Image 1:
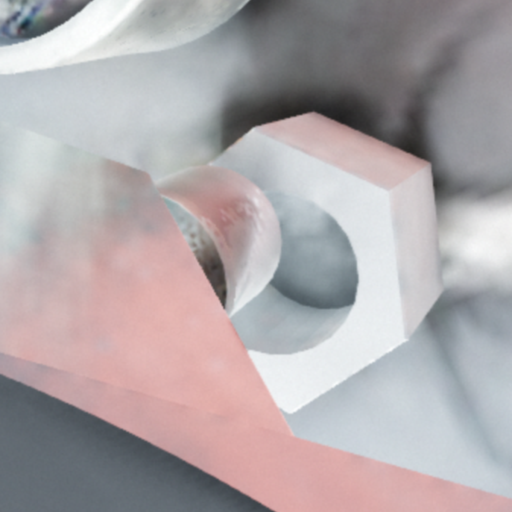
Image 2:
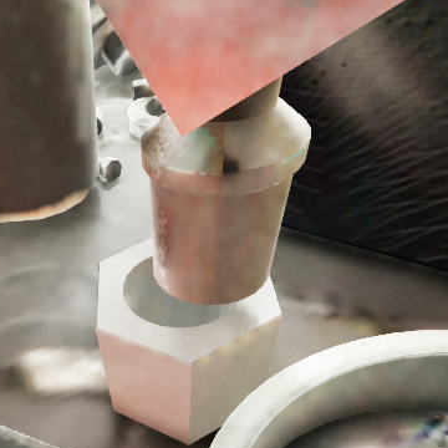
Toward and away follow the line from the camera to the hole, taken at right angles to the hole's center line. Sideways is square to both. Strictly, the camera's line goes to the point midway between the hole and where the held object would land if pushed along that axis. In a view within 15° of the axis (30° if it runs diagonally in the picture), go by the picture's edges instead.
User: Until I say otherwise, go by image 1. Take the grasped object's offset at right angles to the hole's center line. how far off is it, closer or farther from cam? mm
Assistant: farther, 0.9 mm
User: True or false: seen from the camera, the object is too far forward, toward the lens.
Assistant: False
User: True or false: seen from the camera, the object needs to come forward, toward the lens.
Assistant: True
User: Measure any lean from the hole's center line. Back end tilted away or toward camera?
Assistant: away
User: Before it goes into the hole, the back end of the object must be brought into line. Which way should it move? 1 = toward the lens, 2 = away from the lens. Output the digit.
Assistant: 1
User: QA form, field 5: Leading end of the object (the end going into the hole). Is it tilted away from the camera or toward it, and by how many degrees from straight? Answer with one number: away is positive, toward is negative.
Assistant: -2°
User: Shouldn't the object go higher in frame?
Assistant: No
